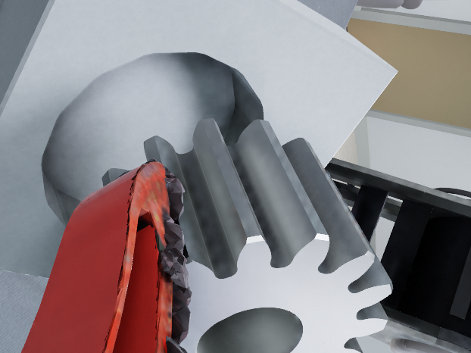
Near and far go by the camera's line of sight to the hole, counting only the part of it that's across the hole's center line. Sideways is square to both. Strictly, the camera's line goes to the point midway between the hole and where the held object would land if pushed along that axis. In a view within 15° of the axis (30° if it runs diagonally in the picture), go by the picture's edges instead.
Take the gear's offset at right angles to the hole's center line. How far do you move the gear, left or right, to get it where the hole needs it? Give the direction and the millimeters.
2 mm left

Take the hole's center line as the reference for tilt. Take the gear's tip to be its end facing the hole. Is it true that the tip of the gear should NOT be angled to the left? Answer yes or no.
no

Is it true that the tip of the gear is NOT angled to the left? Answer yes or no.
yes

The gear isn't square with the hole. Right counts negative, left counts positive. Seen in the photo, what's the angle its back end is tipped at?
9.0°
